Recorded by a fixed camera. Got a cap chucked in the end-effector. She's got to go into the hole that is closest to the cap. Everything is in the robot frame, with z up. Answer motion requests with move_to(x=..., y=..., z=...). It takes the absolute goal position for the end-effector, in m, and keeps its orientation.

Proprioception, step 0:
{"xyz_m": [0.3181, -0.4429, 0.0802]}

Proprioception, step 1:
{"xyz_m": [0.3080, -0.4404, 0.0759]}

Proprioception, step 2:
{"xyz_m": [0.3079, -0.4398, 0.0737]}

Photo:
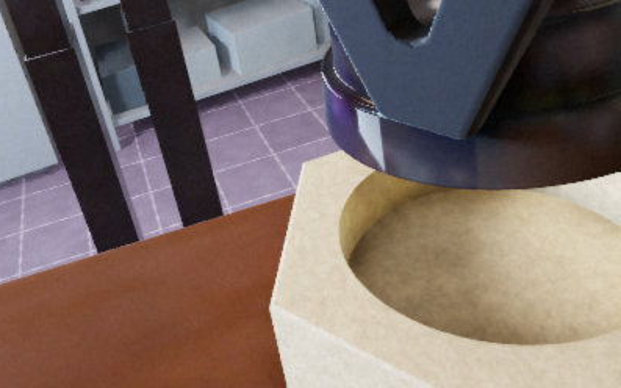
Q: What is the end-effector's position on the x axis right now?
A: 0.3079
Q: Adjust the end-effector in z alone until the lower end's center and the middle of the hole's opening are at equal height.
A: move_to(x=0.3079, y=-0.4398, z=0.0438)
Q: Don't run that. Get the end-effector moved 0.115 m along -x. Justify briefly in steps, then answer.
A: Now at [0.3079, -0.4398, 0.0737]
Move by [-0.1150, 0.0000, 0.0000]
x: 0.3079 - 0.1150 = 0.1929
y: -0.4398 + 0.0000 = -0.4398
z: 0.0737 + 0.0000 = 0.0737
Answer: move_to(x=0.1929, y=-0.4398, z=0.0737)
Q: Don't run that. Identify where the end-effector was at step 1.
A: [0.3080, -0.4404, 0.0759]
